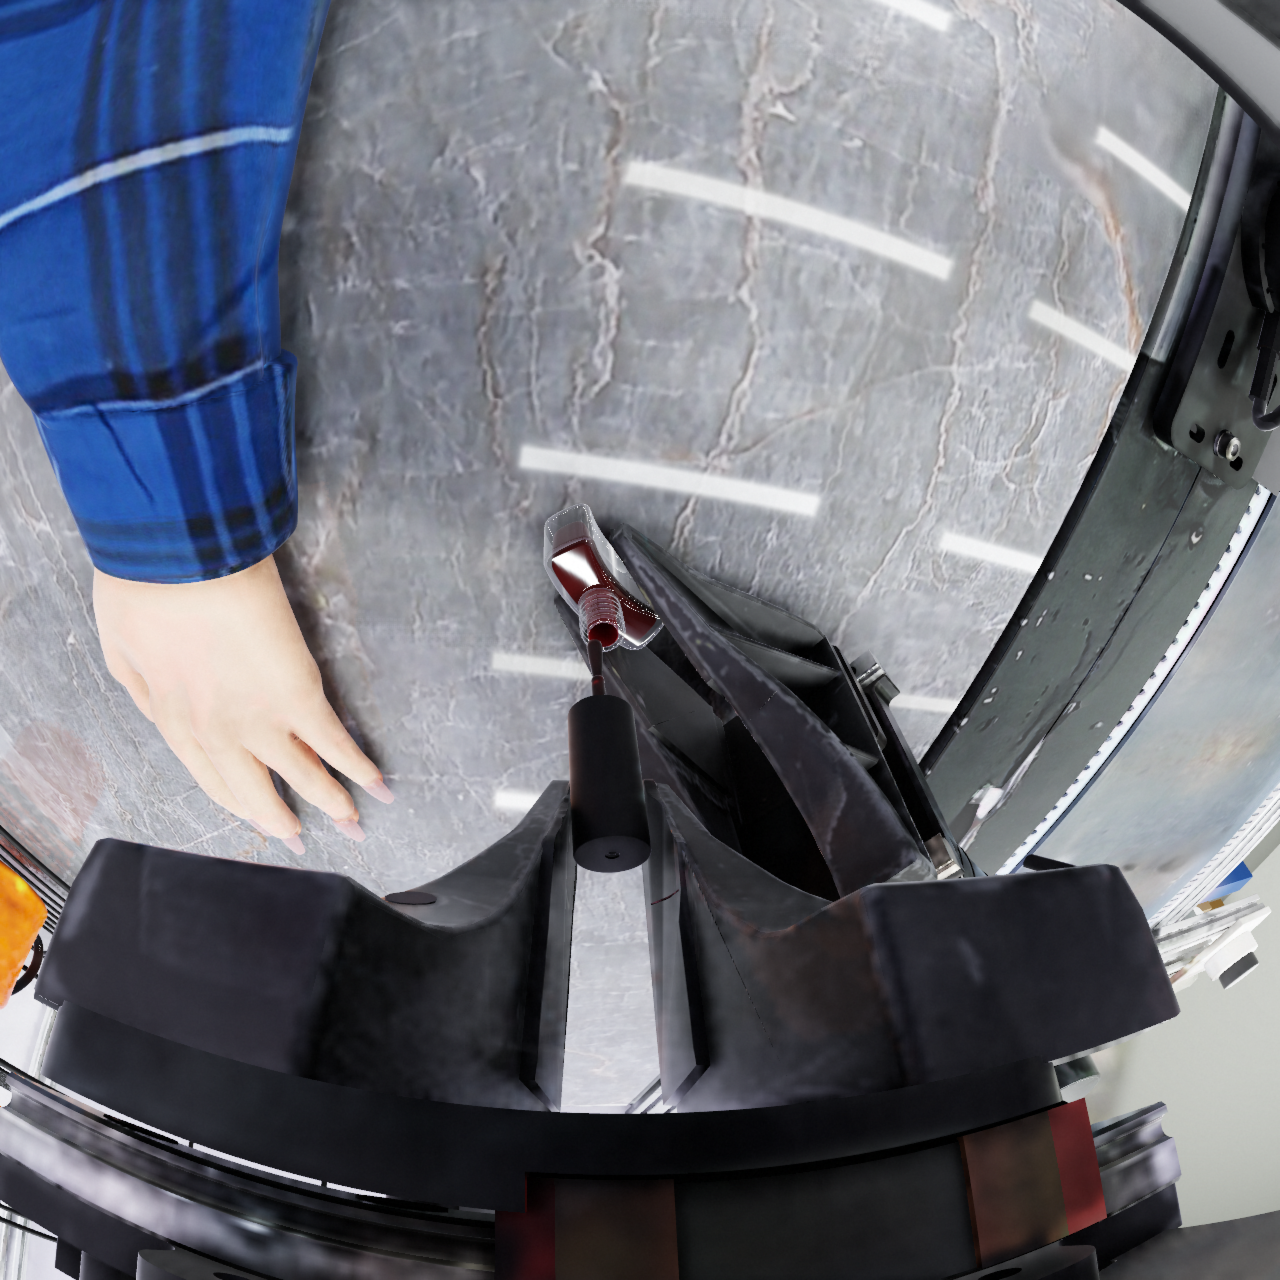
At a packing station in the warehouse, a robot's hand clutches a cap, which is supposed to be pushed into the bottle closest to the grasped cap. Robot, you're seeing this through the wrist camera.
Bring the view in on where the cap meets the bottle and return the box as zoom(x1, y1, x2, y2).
zoom(530, 600, 650, 720)
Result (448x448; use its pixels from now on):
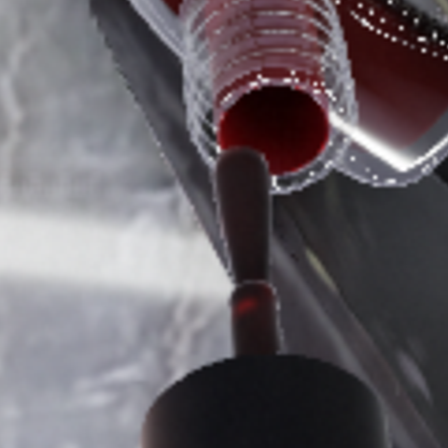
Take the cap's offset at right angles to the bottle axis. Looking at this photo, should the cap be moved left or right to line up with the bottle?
It should be moved right.
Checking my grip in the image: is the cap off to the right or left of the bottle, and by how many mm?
Left, 2 mm
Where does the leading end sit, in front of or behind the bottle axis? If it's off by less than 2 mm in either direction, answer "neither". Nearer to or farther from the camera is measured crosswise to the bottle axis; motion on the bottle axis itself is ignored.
neither
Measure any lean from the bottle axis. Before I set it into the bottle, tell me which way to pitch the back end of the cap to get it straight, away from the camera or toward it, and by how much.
Toward the camera by 6°
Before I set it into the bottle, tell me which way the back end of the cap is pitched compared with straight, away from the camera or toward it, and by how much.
Away from the camera by 6°
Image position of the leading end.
(239, 161)
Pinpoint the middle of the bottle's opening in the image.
(273, 131)
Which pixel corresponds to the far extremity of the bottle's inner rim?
(276, 174)
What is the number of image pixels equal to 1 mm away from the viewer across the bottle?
11.8
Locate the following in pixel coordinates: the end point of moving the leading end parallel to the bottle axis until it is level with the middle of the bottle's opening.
(238, 134)
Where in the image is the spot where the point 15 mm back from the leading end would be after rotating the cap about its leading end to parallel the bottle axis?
(248, 302)
